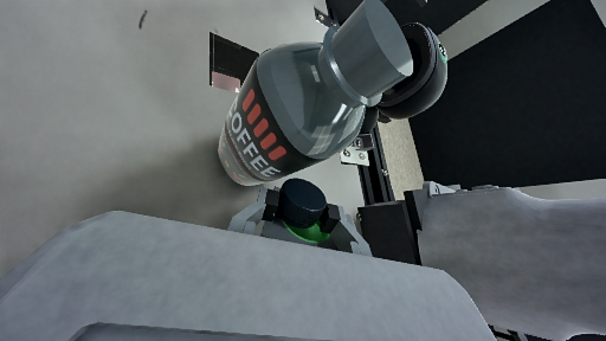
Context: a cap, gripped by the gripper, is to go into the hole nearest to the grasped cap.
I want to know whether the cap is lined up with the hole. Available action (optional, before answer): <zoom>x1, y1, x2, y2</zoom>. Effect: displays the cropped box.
<zoom>230, 150, 360, 280</zoom>
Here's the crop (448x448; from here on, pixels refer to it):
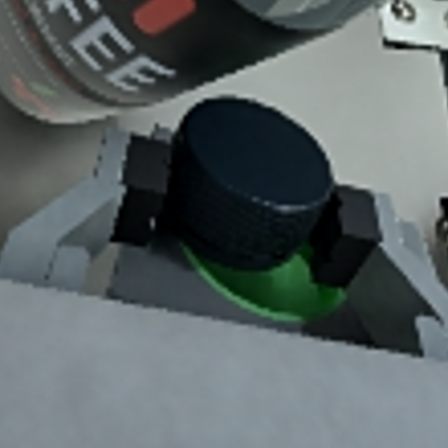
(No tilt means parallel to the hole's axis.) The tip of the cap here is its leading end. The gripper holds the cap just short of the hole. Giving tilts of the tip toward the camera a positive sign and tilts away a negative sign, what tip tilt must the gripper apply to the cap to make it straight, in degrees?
+4°
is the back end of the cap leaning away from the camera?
no
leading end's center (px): x=230, y=204
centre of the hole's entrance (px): x=263, y=240
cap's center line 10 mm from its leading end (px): x=245, y=175
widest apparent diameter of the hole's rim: 180 px
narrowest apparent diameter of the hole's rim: 108 px
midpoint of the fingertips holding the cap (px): x=243, y=176
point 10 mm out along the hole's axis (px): x=280, y=210
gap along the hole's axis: 0.43 cm
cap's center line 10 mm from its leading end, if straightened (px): x=247, y=173
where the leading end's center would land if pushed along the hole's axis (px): x=223, y=217
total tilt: 4 deg
